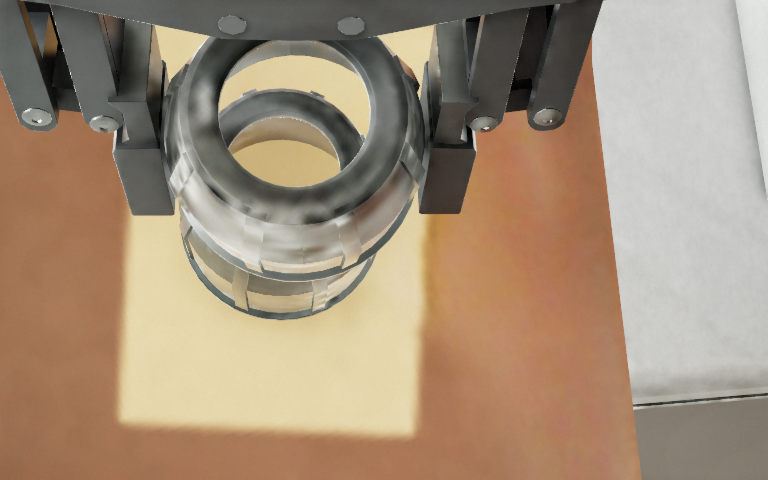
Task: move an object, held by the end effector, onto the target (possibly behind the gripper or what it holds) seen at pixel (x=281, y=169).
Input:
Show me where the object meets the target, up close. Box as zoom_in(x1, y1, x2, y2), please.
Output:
zoom_in(70, 0, 450, 380)
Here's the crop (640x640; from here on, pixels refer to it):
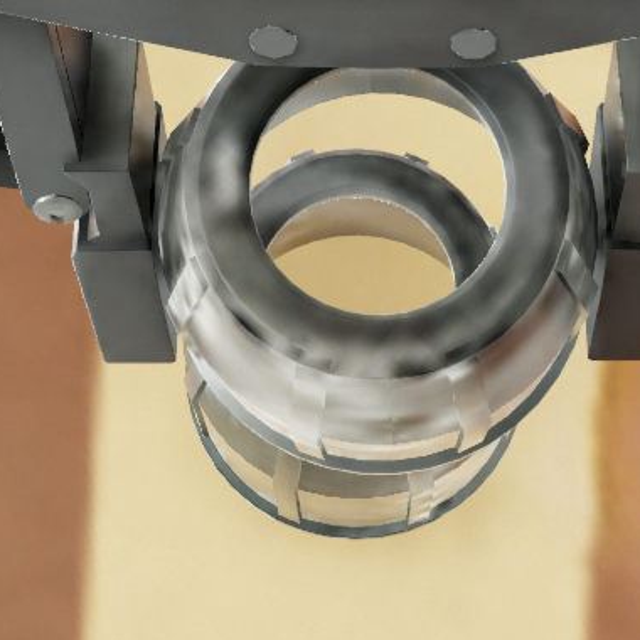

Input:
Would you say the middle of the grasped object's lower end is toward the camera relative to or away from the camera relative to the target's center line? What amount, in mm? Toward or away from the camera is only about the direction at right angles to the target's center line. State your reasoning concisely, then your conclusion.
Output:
Leading end at (381, 267), target at (356, 286)
Gap along the axis ≈ 7.3 mm
Pushed straight on, it lands at (381, 284)
Its miss has a component of 1.8 px away from the camera
Scale that way ≈ 8.32 px/mm
Offset = 1.8 / 8.32 = 0.2 mm
So: away, 0.2 mm

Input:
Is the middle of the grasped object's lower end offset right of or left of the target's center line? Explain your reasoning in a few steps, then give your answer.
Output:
Leading end at (381, 267), target at (356, 286)
Gap along the axis ≈ 7.3 mm
Pushed straight on, it lands at (381, 284)
Its miss has a component of 24.2 px right
Scale that way ≈ 8.64 px/mm
Offset = 24.2 / 8.64 = 2.8 mm
So: right

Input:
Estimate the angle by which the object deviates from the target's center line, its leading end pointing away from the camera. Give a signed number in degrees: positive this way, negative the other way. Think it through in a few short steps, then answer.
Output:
If it were straight, the object would be seen about 16° from end-on
It's seen about 9° from end-on
Its tail end leans 16 - 9 = 7° toward the camera, so its leading end points away from the camera
So: 7

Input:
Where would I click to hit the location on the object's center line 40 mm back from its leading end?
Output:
(378, 198)

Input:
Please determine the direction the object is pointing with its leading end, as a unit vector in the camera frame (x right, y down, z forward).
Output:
[-0.07, 0.09, 0.99]

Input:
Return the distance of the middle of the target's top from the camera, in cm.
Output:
22.8 cm

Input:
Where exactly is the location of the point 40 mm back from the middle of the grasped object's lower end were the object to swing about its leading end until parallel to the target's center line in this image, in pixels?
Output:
(386, 148)
